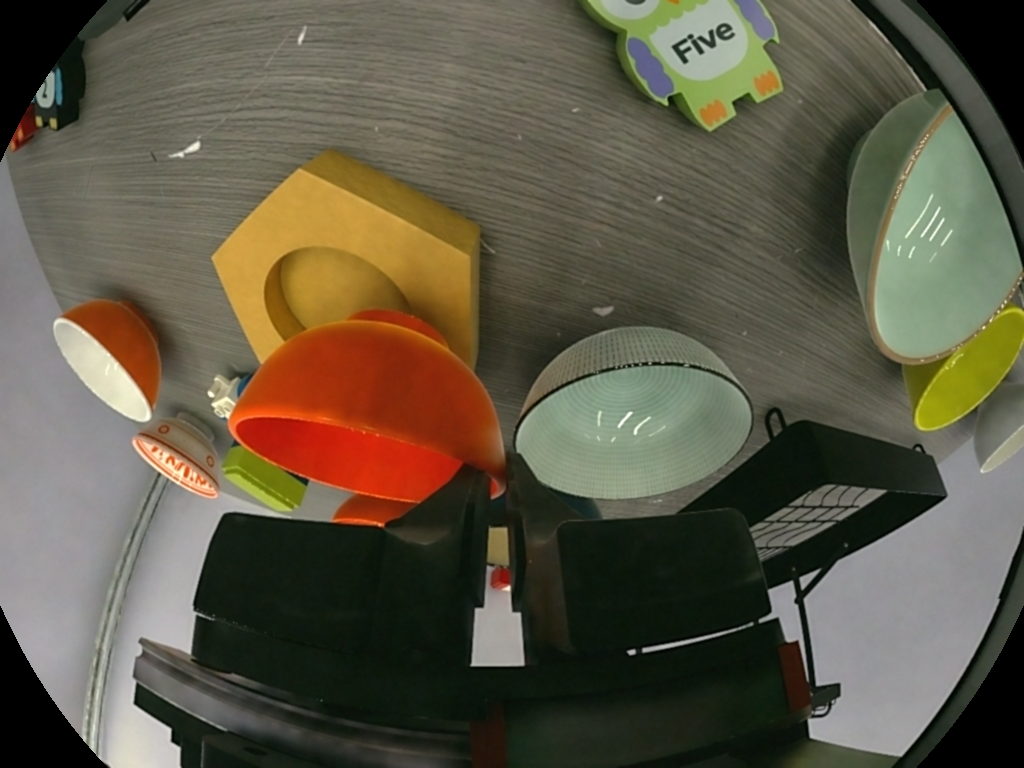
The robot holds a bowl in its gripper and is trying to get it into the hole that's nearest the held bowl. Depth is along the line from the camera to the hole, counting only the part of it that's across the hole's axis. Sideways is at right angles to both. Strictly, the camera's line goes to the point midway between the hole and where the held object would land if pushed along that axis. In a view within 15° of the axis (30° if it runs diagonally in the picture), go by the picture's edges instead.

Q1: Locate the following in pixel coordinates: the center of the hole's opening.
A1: (336, 321)
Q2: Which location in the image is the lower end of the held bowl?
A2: (393, 343)
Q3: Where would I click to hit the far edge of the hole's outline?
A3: (318, 367)
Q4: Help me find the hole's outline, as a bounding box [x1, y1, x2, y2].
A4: [264, 246, 416, 378]
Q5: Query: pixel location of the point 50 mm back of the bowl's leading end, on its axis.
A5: (368, 449)
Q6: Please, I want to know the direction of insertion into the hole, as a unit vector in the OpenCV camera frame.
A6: [0.08, -0.75, 0.65]
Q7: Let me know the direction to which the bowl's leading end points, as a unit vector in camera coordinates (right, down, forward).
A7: [0.07, -0.88, 0.47]
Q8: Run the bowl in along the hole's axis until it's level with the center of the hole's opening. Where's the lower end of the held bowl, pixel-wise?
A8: (397, 335)
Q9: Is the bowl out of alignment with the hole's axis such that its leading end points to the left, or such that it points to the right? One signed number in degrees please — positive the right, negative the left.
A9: -7
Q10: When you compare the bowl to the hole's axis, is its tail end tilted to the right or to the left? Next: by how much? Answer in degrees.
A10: right, 7°
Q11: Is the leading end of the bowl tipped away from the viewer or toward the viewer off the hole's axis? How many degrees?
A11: toward, 10°
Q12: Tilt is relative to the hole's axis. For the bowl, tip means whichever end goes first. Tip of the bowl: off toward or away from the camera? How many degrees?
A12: Toward, 10°
